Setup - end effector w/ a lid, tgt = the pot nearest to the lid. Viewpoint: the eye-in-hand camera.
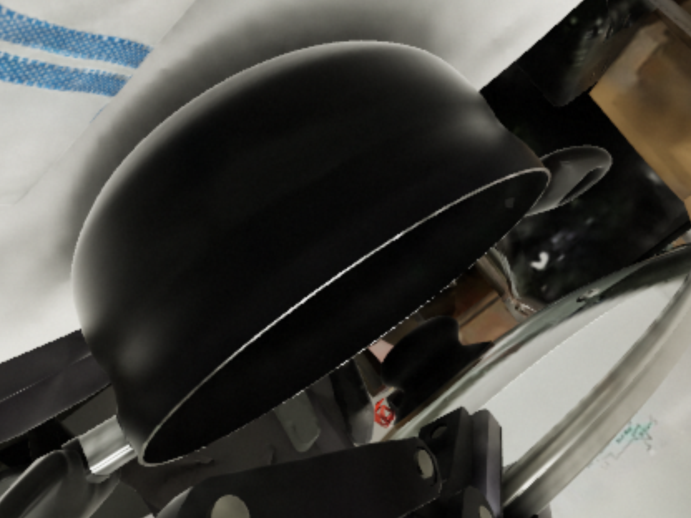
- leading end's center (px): [407, 334]
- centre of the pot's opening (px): [369, 316]
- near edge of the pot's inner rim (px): [334, 275]
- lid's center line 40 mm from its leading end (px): [461, 405]
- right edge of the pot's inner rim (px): [541, 193]
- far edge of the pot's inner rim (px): [385, 333]
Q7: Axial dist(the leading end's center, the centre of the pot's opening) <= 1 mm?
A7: no
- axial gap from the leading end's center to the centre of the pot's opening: 21.1 mm
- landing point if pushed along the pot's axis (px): [382, 298]
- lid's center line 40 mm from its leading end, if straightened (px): [457, 408]
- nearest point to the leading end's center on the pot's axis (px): [392, 350]
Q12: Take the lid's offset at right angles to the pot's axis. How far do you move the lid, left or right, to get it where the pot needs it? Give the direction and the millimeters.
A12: 10.7 mm left
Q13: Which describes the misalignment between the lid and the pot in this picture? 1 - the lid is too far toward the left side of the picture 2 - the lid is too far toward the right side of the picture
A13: 2
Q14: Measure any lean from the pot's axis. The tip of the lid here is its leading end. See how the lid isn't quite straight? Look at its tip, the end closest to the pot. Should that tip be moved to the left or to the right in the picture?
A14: Right
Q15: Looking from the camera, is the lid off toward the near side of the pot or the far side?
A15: Near side
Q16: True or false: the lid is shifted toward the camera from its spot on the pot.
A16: True
